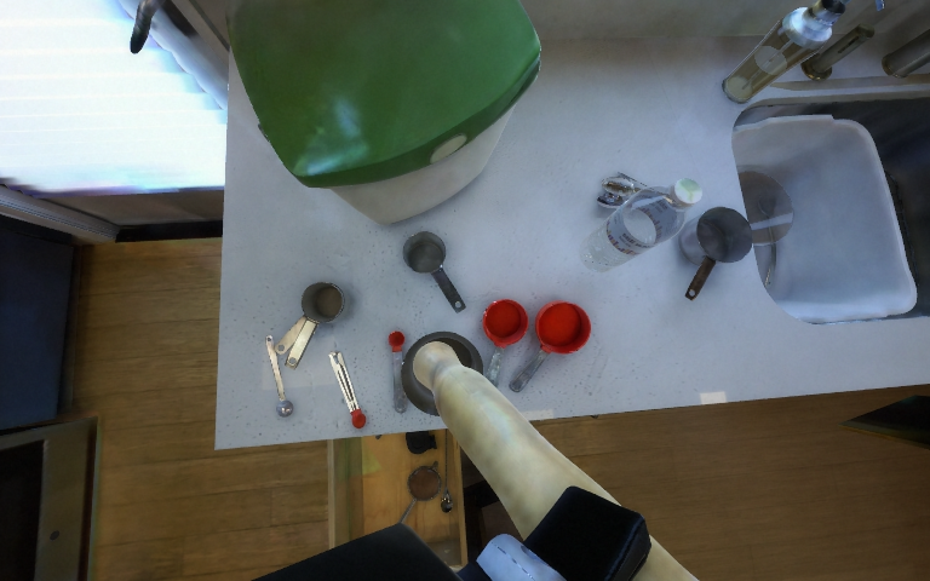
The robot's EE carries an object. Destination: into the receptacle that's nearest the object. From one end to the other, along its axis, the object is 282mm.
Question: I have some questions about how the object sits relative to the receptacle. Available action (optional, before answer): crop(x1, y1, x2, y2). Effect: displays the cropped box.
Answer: crop(350, 270, 510, 430)
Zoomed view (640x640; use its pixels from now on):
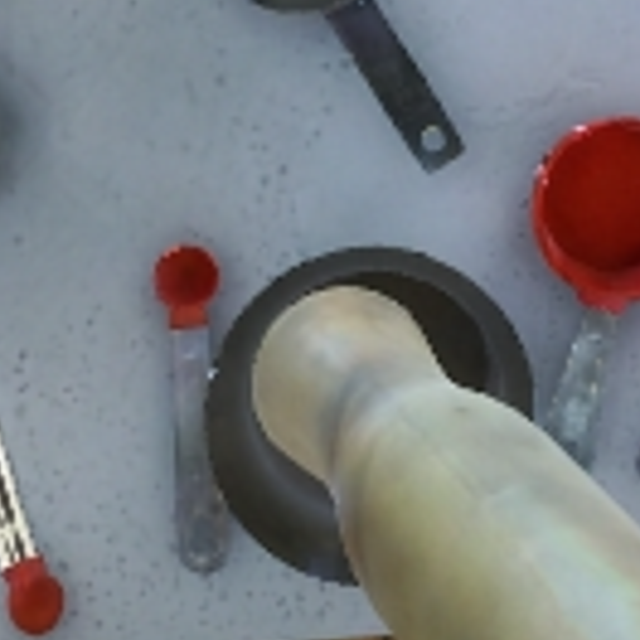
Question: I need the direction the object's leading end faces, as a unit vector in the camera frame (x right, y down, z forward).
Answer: [-0.29, -0.02, 0.96]
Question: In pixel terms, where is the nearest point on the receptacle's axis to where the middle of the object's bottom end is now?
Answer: (371, 417)
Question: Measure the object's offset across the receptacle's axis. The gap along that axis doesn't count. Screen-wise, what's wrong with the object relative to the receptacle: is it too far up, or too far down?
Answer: It's too far up on the screen.
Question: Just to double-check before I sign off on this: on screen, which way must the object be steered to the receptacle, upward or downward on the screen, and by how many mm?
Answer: Downward, 9.6 mm
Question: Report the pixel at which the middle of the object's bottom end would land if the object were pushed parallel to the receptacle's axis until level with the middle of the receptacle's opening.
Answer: (342, 373)
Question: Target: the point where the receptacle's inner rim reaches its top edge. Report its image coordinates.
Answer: (373, 249)
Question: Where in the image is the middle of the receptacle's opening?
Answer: (371, 413)
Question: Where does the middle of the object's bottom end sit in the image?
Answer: (341, 375)
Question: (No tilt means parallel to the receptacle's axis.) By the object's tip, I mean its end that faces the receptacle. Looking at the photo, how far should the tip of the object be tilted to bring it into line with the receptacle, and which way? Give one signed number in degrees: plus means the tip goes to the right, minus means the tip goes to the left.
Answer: 14°
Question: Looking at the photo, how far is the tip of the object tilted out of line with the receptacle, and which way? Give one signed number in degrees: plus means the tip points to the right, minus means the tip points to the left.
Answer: -14°
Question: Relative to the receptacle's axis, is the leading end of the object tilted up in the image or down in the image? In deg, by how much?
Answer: 10 deg up
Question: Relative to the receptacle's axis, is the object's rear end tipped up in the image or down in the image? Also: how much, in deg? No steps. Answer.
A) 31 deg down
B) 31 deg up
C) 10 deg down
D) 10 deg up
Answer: C
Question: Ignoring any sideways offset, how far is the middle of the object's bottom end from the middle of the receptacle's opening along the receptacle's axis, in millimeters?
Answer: Hard to tell from nearly end-on: about 0 to 15 mm. A side view would help.
